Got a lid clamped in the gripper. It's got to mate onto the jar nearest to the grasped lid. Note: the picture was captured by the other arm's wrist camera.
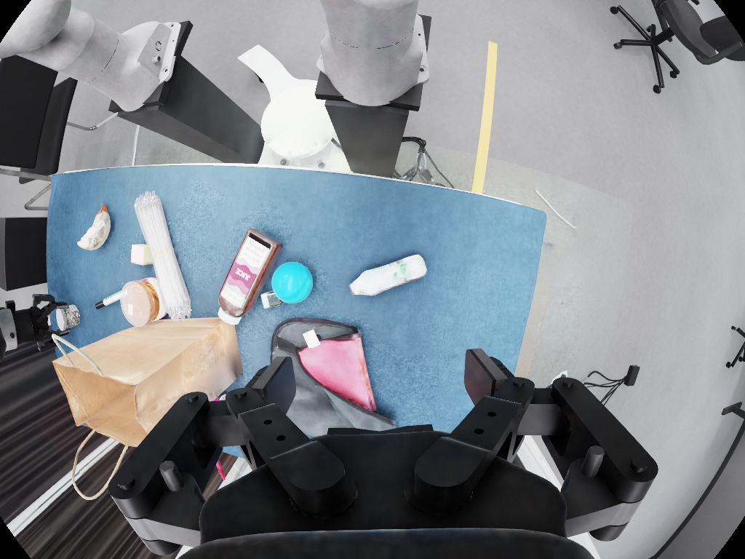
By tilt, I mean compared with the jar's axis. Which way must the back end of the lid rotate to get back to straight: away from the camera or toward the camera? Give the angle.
Toward the camera, 9°
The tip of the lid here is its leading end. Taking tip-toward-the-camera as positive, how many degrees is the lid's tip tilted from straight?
9 degrees
